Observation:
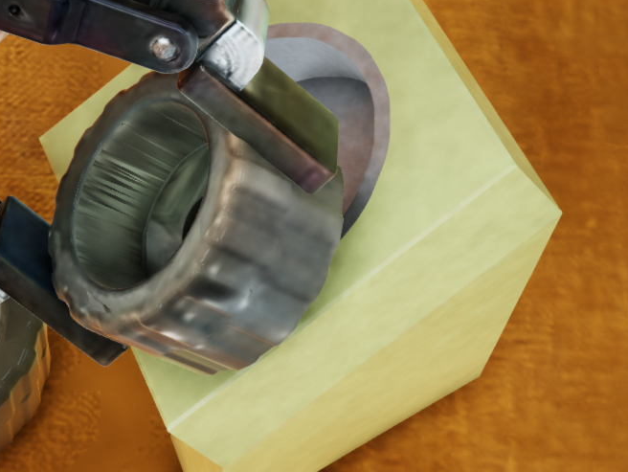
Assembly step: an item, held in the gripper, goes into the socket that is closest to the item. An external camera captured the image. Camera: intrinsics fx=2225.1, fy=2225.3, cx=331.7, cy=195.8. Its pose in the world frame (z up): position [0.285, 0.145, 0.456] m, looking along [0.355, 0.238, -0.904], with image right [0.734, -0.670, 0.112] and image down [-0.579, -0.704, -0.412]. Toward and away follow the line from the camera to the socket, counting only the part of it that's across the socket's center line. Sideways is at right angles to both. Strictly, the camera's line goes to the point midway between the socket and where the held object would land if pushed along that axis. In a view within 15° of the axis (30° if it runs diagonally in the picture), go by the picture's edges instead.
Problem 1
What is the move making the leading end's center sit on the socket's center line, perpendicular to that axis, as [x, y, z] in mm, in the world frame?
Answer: [15.4, 21.2, -5.5]
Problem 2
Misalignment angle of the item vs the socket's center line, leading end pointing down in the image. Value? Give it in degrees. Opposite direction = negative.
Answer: -11
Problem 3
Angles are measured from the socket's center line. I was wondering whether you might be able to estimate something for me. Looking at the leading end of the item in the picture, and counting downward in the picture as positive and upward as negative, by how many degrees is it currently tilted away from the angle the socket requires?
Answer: -11°
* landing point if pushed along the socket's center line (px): (264, 258)
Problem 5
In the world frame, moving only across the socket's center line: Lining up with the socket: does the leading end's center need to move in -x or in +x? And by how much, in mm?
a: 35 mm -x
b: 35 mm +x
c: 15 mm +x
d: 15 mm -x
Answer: c
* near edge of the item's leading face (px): (312, 306)
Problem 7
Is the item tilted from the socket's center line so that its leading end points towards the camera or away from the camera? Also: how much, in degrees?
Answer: 6 deg towards
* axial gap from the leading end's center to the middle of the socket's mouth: 9 mm
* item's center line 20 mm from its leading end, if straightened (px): (191, 200)
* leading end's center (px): (242, 241)
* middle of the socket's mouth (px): (250, 160)
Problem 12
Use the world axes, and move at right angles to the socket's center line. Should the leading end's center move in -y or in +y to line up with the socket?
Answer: +y
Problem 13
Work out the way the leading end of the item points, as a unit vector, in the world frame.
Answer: [0.54, -0.53, -0.65]
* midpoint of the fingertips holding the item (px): (237, 254)
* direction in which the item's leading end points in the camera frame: [0.68, 0.34, 0.65]
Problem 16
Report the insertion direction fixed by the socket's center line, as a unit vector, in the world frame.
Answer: [0.37, -0.48, -0.80]
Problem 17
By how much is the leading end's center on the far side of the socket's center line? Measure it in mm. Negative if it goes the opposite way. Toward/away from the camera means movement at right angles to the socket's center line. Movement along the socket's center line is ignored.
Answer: -22
